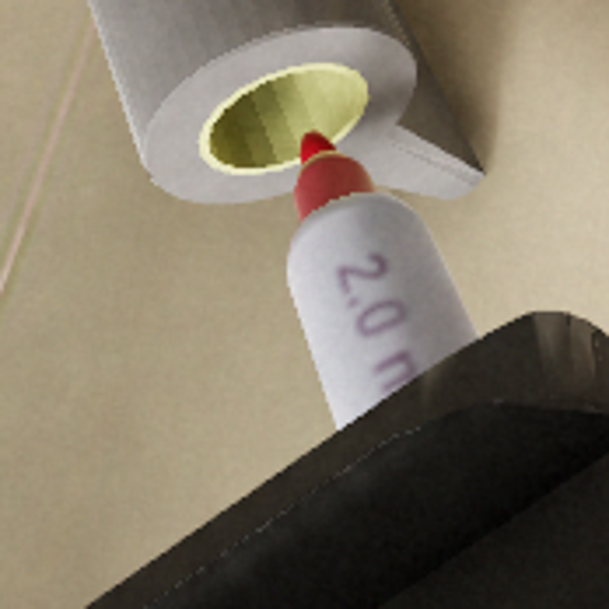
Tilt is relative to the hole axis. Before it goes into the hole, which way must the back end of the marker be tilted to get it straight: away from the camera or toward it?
The back end must be tilted 15° away from the camera.
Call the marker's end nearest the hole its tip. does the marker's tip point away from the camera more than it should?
yes
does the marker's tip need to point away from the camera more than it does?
no
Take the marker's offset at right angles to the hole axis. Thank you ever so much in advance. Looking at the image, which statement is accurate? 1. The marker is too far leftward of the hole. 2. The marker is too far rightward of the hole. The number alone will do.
2
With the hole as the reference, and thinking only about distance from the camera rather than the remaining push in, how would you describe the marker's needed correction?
Closer to the camera
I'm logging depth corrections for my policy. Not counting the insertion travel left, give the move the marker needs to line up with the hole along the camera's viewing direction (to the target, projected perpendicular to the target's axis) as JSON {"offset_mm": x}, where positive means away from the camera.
{"offset_mm": -4.8}
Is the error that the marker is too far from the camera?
Yes
